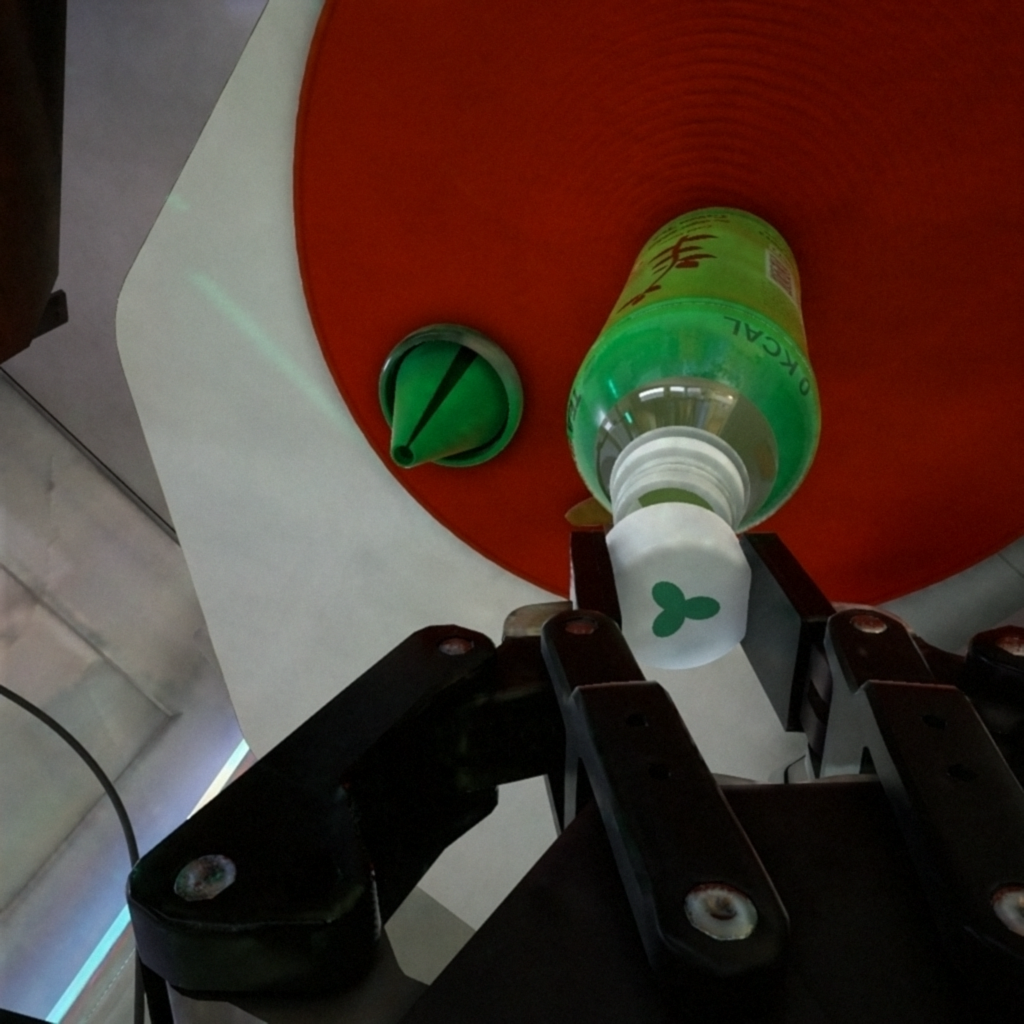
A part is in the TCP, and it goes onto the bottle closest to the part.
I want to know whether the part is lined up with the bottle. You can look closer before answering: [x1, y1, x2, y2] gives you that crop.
[590, 410, 820, 640]
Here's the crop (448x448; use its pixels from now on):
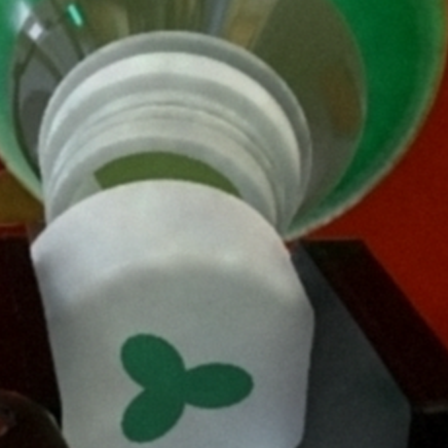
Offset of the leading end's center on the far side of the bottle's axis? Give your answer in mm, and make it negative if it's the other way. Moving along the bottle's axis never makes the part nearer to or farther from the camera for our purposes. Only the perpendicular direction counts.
1.6
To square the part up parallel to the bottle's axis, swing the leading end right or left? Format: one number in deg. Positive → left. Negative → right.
-13.1
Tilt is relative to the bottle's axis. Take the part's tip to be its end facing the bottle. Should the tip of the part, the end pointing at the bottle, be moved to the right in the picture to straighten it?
Yes
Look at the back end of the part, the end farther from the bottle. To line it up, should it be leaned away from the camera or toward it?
Away
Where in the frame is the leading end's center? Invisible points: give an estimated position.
(151, 303)
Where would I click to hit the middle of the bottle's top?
(158, 235)
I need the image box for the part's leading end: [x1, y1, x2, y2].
[9, 175, 294, 420]
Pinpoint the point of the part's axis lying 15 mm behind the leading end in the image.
(174, 380)
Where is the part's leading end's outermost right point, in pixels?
(292, 311)
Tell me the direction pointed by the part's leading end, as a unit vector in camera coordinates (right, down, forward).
[0.01, -0.45, 0.89]
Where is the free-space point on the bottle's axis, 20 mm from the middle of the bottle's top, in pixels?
(141, 334)
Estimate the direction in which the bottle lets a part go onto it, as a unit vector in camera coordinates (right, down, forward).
[0.24, -0.49, 0.84]
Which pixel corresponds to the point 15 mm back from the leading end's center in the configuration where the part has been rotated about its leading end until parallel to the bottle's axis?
(137, 384)
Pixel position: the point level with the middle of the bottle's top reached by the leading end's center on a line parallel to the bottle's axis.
(160, 247)
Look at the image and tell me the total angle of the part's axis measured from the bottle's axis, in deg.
13.7°
